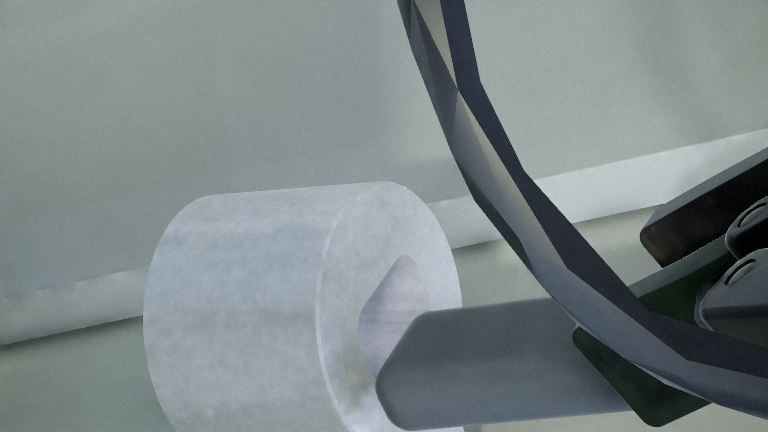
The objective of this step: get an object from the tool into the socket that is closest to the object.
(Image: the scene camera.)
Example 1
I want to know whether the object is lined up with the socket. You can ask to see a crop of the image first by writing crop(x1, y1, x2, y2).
crop(220, 22, 630, 432)
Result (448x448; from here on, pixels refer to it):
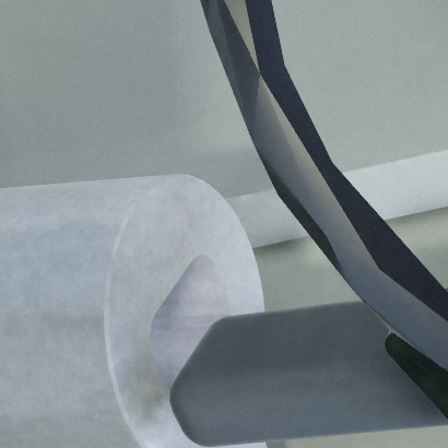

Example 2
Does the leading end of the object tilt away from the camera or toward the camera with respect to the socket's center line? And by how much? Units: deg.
away, 1°

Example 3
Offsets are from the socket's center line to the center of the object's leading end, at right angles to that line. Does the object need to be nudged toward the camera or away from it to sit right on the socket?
Away from it

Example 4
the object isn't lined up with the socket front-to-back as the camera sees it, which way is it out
forward, toward the camera

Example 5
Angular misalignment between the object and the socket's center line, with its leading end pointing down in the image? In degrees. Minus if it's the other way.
4

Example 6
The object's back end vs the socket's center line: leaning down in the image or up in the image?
up

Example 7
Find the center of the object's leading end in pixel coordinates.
(195, 383)

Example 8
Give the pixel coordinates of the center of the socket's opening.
(190, 323)

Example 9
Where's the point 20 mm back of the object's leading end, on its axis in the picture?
(298, 372)

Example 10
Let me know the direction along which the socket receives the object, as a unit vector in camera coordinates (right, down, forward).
[-0.85, 0.06, 0.53]

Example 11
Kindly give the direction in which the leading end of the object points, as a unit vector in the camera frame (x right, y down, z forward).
[-0.83, 0.13, 0.55]

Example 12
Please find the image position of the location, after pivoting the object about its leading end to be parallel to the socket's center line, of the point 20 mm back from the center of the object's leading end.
(300, 380)

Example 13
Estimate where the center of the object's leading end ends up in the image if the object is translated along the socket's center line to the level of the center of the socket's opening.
(149, 384)
